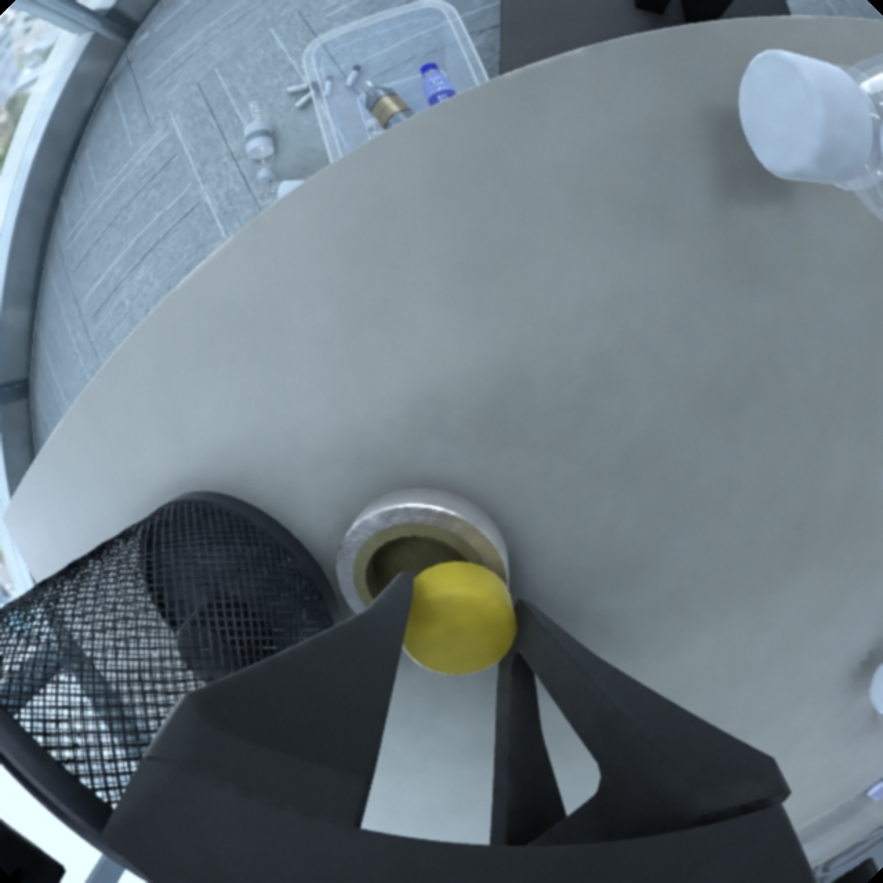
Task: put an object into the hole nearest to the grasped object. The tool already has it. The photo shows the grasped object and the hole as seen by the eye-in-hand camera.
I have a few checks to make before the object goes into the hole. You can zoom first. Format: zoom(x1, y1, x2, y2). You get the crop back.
zoom(240, 450, 590, 800)
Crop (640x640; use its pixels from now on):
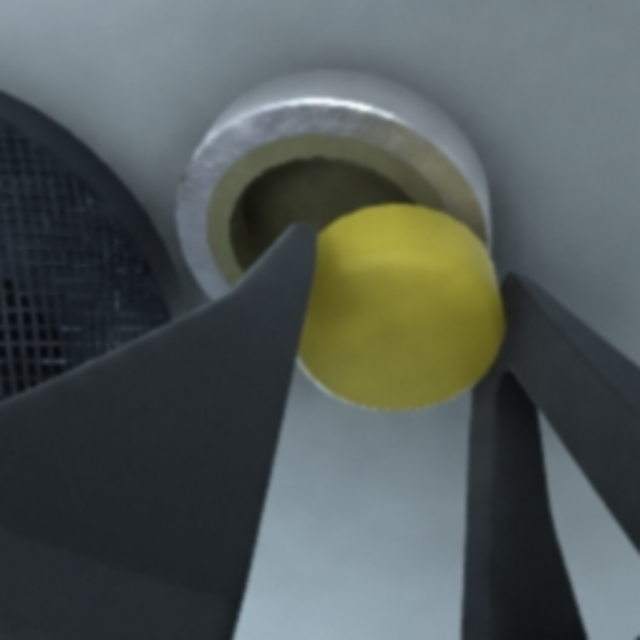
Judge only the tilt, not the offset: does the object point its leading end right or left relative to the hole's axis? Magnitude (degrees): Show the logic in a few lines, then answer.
Leading end at x=396, y=289
10 mm back along its center line: x=397, y=331
If it were straight, that would be at x=390, y=334
The difference has a component of 6.1 px right
At about 7.43 px/mm, that's 6.1 / 7.43 = 0.8 mm
Its tail end leans asin(0.8 / 10) = 5° that way, so its leading end points left
Answer: left, 5 degrees
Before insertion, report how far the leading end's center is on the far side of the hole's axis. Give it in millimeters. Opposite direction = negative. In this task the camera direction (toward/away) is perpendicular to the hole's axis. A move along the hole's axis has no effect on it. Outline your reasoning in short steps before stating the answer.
Leading end at x=396, y=289, hole at x=328, y=245
Gap along the axis ≈ 3.1 mm
Pushed straight in, it lands at x=397, y=276
Its miss has a component of 17.3 px away from the camera
Scale that way ≈ 5.29 px/mm
Offset = 17.3 / 5.29 = 3.3 mm
Answer: +3.3
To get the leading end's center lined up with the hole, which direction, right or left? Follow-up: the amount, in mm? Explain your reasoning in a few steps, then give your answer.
Leading end at x=396, y=289, hole at x=328, y=245
Gap along the axis ≈ 3.1 mm
Pushed straight in, it lands at x=397, y=276
Its miss has a component of 74.3 px right
Scale that way ≈ 6.78 px/mm
Offset = 74.3 / 6.78 = 11.0 mm
Answer: left, 11.0 mm
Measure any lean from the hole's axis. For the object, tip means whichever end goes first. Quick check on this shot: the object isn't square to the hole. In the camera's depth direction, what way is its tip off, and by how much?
Away from the camera, 4°
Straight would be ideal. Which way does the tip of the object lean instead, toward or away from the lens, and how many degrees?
Away from the lens, 4°
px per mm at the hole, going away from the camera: 5.4
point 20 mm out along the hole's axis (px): x=303, y=334
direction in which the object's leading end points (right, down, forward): [0.02, -0.22, 0.98]
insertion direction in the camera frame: [0.11, -0.28, 0.95]
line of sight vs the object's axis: 35 degrees
